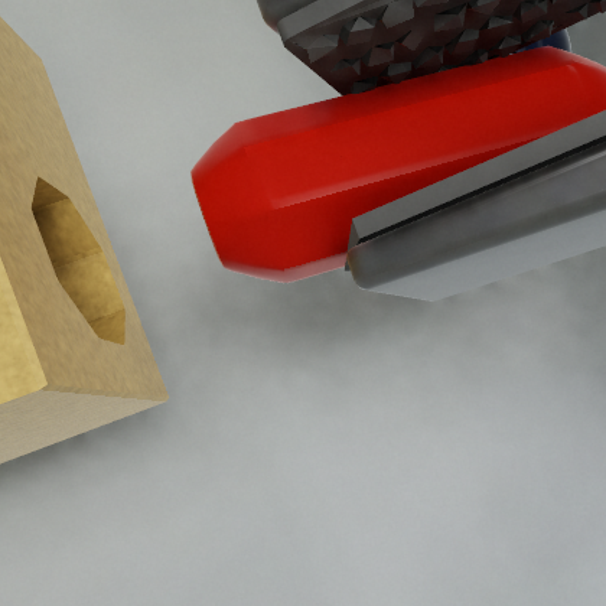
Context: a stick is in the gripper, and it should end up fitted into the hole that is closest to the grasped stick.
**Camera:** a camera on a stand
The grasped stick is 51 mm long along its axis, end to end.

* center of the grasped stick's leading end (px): [206, 221]
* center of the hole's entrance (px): [83, 264]
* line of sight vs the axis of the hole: 74.1 degrees
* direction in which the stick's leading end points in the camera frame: [-0.93, 0.31, -0.21]
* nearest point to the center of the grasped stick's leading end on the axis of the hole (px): [206, 221]
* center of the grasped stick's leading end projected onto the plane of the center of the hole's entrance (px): [83, 264]
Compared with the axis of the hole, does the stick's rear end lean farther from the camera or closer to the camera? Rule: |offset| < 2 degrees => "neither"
farther
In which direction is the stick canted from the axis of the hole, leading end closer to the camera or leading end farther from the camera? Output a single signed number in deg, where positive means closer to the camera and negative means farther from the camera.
5.2
